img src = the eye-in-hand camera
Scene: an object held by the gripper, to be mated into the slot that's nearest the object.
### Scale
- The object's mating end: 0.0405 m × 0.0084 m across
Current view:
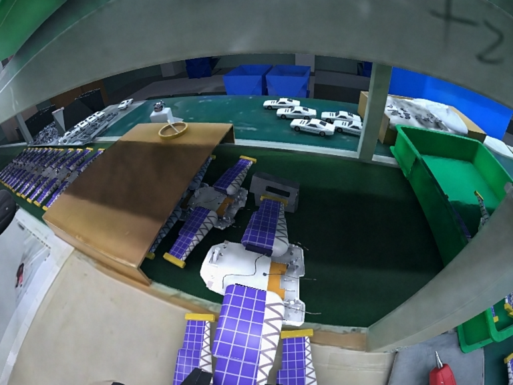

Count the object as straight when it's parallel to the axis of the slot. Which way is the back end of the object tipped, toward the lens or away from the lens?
Away from the lens
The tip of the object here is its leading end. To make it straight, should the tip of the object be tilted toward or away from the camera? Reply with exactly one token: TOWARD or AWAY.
AWAY
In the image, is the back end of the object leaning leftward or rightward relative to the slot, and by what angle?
Rightward, 7°
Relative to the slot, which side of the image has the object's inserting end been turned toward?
Left
